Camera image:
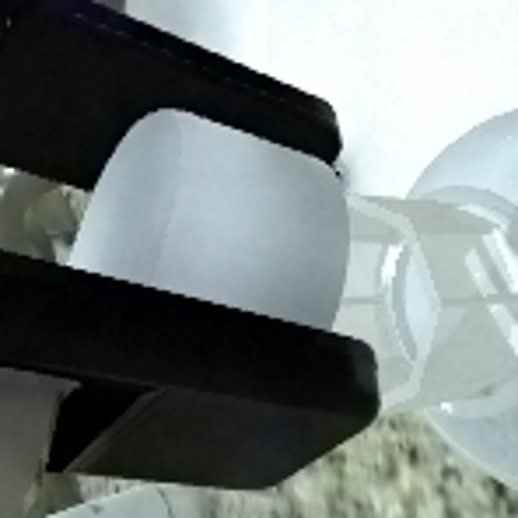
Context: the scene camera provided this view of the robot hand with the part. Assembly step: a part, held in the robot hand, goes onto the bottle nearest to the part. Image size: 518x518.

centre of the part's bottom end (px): (274, 281)
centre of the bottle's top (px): (352, 304)
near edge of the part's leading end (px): (348, 271)
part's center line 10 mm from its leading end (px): (191, 259)
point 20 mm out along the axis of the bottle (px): (188, 312)
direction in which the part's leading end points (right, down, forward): [0.80, 0.33, 0.51]
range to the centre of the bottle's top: 7.9 cm
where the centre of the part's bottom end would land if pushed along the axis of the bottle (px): (303, 281)

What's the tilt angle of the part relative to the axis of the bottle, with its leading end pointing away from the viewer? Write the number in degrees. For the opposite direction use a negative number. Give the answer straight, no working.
-9

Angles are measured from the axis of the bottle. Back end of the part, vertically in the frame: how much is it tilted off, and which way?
14°, up

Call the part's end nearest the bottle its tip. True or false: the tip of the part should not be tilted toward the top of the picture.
False

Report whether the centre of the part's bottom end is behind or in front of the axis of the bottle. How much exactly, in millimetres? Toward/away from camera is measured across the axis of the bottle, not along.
8.1 mm behind

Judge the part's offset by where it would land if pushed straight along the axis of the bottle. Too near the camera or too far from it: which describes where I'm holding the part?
Too far from it.
